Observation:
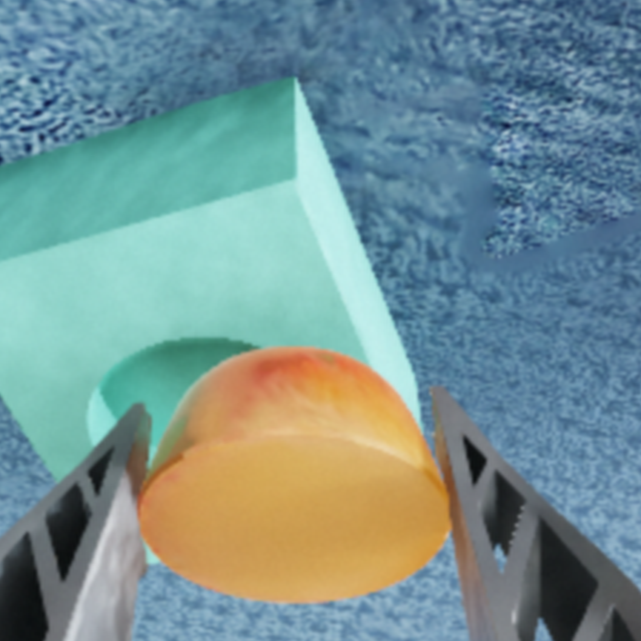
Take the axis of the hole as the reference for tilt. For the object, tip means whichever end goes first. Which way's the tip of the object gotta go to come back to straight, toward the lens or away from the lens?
Away
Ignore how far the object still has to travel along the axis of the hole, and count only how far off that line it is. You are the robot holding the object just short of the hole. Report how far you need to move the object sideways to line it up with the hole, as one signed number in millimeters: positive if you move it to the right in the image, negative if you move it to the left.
-12.3 mm
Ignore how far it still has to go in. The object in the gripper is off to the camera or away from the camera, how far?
To the camera, 18.7 mm.
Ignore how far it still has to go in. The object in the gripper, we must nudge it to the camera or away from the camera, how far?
Away from the camera, 18.7 mm.
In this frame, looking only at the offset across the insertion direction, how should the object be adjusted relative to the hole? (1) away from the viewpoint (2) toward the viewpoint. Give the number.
1
